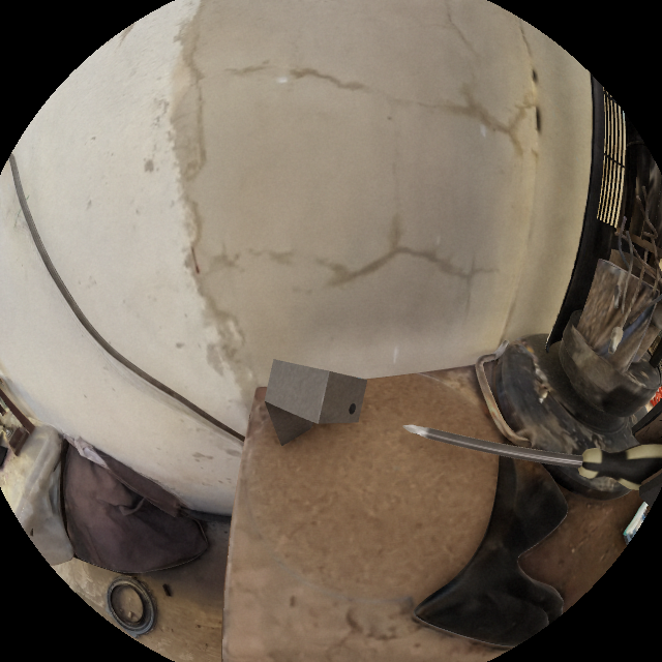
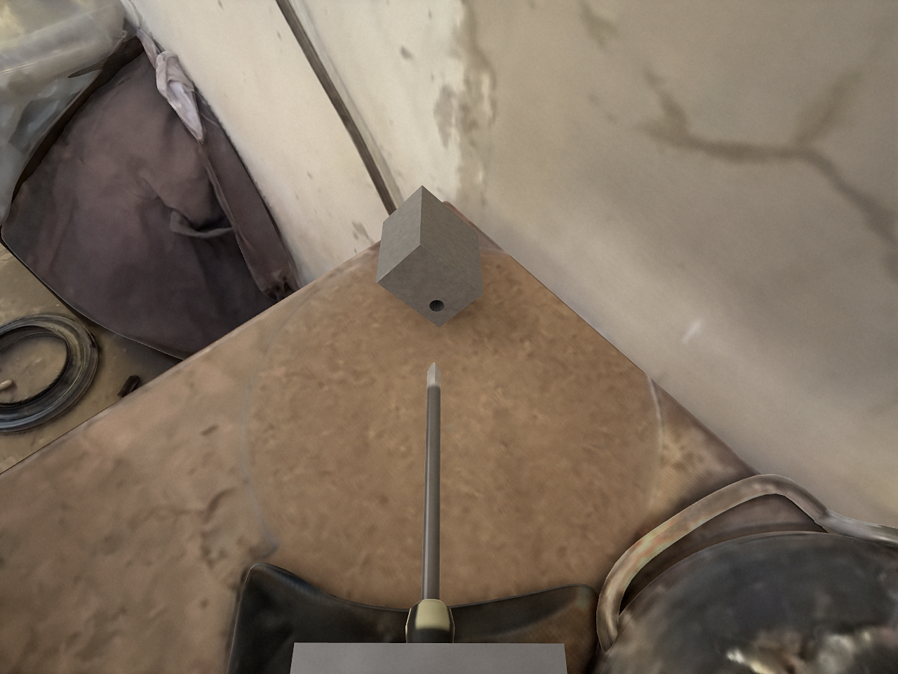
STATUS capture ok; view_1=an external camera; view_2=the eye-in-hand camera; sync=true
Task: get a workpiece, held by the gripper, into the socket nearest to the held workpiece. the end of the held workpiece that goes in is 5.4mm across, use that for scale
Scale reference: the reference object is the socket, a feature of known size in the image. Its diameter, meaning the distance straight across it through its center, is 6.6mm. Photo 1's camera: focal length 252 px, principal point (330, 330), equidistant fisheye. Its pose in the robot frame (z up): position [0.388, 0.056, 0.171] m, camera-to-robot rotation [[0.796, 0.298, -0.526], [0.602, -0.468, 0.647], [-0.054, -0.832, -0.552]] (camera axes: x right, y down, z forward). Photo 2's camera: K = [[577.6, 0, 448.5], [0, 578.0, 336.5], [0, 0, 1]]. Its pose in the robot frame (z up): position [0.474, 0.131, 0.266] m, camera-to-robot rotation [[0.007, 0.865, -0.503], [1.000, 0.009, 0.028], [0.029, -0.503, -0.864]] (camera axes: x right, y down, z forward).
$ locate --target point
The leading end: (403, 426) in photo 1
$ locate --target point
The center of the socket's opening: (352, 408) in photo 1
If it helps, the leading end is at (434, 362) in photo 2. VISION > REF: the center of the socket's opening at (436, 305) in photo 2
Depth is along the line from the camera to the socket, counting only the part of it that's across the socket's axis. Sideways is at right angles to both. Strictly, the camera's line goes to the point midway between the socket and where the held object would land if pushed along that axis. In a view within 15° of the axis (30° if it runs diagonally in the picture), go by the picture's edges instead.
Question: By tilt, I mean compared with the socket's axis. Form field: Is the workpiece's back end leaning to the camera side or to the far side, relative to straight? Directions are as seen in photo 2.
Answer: The back end leans 2° to the far side.
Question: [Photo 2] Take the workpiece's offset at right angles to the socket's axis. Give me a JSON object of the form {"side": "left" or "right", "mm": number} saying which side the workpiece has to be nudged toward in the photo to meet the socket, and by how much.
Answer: {"side": "right", "mm": 1.0}
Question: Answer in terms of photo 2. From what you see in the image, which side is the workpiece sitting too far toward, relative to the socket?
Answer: The left
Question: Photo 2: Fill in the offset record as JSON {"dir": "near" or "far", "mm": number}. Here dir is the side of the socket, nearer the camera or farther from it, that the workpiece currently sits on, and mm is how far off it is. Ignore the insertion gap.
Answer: {"dir": "far", "mm": 1.7}
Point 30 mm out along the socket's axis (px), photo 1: (399, 421)
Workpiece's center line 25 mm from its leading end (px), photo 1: (449, 438)
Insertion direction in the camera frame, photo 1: [-0.75, -0.05, 0.66]
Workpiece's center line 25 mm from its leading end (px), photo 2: (433, 413)
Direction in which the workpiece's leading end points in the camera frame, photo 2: [-0.01, -0.71, 0.71]
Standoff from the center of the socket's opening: 32.6 mm
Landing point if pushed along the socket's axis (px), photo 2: (434, 308)
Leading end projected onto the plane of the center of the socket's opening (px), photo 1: (352, 412)
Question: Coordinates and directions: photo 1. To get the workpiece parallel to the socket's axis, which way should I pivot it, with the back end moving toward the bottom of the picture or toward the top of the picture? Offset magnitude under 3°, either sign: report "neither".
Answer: neither
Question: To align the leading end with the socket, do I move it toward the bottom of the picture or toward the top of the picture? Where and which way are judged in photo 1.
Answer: Up
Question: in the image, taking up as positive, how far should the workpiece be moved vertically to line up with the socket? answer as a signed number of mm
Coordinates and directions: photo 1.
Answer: +1.9 mm
